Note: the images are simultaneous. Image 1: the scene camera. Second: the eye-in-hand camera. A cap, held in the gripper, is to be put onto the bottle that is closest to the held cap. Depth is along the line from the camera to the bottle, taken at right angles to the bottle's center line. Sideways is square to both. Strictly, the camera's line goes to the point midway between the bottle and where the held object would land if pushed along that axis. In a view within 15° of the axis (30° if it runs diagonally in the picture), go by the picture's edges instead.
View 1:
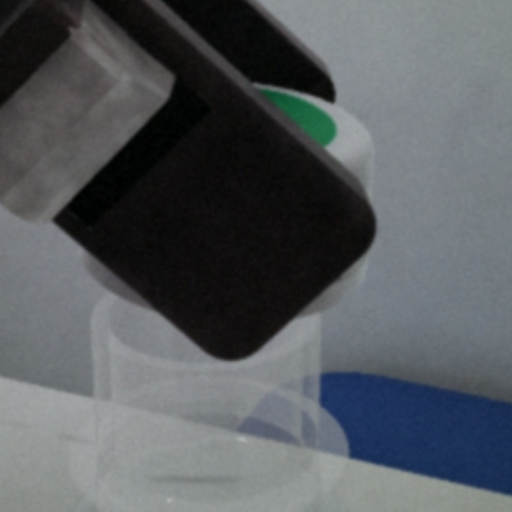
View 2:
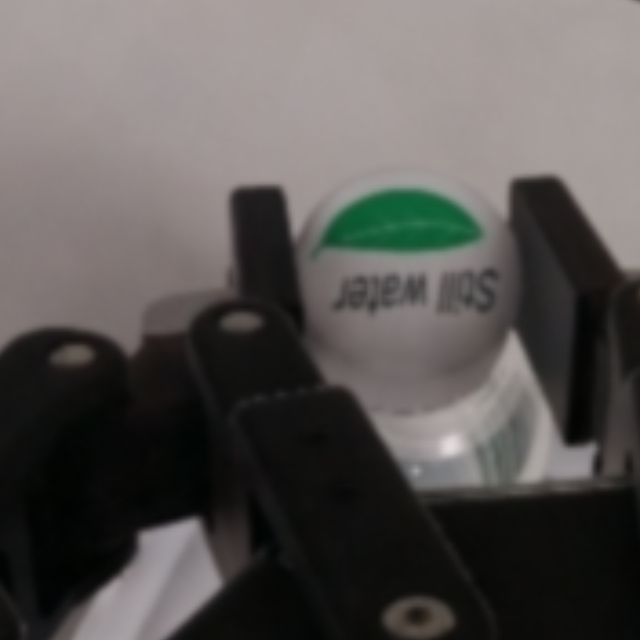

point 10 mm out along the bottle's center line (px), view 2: [445, 310]
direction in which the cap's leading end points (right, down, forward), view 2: [0.06, 0.48, 0.88]
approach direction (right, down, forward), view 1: [0.03, 0.94, 0.33]
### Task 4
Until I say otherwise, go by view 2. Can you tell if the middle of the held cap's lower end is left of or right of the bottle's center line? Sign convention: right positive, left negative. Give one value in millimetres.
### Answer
-6
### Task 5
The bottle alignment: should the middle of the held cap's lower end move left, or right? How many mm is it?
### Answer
6 mm right
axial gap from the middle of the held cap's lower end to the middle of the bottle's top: 4 mm
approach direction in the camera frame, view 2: [0.07, 0.40, 0.91]
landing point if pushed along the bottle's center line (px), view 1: [222, 289]
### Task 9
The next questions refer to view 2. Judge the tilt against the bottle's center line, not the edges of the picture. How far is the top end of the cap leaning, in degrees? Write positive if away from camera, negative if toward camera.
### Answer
+5°
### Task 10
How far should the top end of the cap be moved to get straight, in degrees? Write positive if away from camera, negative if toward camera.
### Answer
-5°
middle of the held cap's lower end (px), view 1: [222, 256]
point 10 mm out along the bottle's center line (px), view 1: [203, 231]
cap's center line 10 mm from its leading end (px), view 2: [404, 284]
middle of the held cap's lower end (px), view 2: [397, 310]
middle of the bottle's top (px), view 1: [205, 313]
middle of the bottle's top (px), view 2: [437, 330]
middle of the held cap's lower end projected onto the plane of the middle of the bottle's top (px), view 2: [394, 318]
